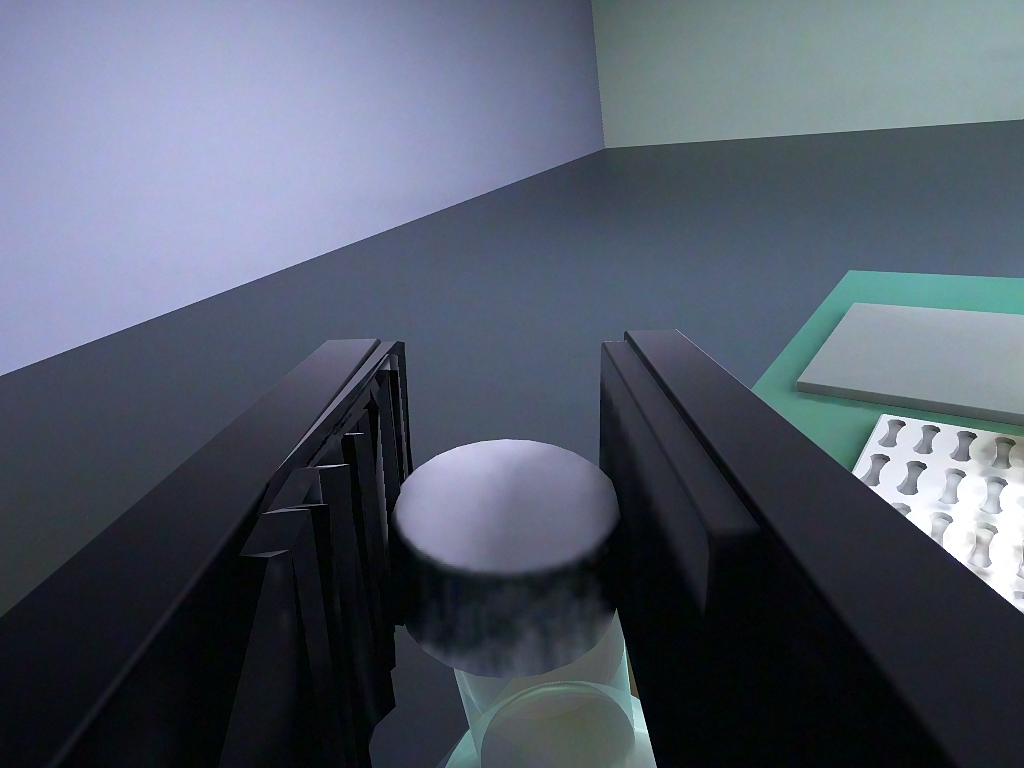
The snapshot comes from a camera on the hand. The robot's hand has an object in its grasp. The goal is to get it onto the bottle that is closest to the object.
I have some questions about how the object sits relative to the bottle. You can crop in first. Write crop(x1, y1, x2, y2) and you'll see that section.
crop(320, 388, 700, 768)
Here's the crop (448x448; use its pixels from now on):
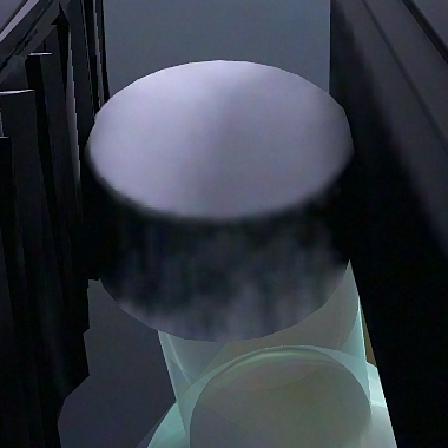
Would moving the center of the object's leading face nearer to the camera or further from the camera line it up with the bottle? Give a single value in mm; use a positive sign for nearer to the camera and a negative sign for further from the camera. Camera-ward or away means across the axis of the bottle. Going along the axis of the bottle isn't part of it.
-2.8
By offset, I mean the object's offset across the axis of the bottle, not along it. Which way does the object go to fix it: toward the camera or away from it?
Away from the camera, 2.8 mm.
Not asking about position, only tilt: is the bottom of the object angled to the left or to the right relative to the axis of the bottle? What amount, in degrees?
8° left
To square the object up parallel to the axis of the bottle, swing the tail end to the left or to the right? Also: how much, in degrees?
8° left
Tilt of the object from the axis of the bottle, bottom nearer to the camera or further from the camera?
Further
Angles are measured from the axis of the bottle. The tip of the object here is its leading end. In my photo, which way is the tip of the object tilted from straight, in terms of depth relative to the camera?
Away from the camera
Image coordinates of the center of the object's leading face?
(222, 242)
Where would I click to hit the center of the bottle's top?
(256, 299)
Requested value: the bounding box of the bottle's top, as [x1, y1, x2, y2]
[156, 227, 358, 391]
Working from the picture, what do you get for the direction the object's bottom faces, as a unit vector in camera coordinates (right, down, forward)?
[0.01, 0.90, 0.44]
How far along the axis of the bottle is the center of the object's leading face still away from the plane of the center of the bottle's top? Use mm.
11.4 mm
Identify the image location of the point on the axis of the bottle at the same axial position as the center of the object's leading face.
(240, 219)
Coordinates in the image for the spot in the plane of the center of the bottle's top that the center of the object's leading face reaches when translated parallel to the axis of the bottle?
(239, 324)
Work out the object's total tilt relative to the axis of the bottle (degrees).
8
